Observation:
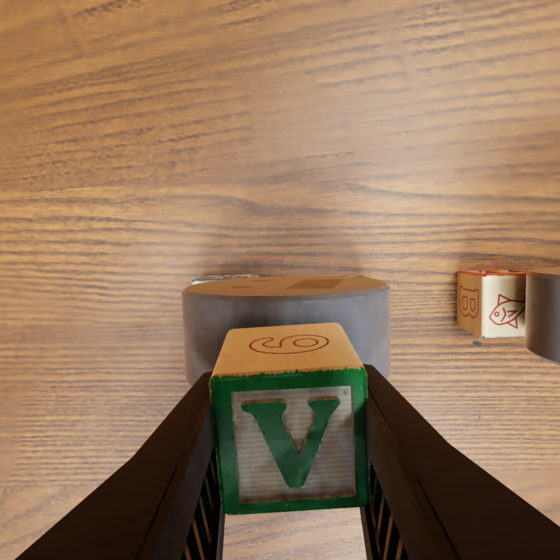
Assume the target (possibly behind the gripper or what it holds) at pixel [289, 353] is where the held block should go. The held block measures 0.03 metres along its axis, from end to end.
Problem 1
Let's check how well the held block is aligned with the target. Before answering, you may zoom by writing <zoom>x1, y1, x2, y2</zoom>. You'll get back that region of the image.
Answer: <zoom>160, 210, 400, 450</zoom>
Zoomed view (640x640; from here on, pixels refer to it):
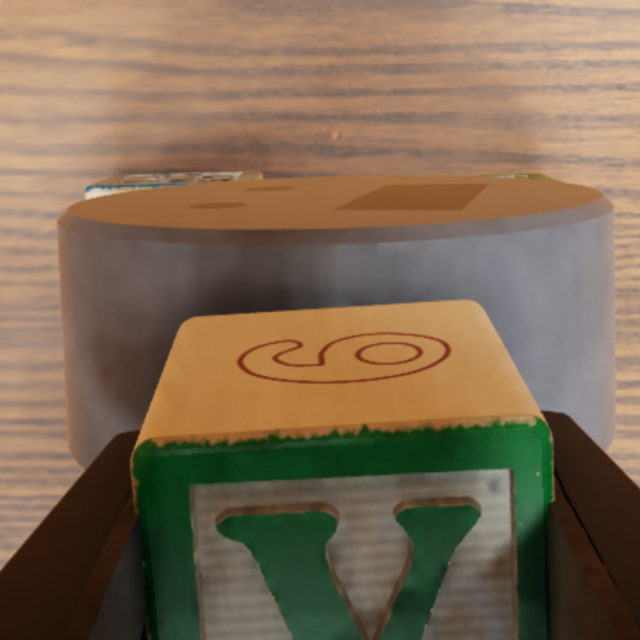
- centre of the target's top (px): [344, 382]
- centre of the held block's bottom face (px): [339, 450]
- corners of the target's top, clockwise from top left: [258, 236], [421, 231], [428, 524], [269, 529]
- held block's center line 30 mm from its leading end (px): [352, 626]
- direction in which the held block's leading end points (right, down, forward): [-0.01, -0.18, 0.98]
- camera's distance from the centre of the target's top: 11.9 cm
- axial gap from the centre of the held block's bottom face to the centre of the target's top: 11 mm
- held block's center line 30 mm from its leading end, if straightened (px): [349, 589]
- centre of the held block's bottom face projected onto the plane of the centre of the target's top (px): [337, 417]

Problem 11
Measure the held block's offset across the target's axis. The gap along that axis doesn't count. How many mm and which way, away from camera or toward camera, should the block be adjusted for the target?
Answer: 4 mm toward the camera.

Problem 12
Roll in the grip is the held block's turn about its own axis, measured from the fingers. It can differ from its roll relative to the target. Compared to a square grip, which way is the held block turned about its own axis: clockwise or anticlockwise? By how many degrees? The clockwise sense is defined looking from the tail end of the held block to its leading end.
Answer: anticlockwise, 1°

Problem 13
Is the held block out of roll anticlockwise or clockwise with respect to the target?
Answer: anticlockwise

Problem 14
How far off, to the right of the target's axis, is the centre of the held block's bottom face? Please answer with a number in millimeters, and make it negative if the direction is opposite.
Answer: -1

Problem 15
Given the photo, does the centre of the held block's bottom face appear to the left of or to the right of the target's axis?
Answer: left

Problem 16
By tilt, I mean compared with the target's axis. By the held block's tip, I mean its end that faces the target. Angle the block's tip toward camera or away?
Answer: away

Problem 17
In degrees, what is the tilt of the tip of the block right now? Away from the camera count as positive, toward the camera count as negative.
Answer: -5°
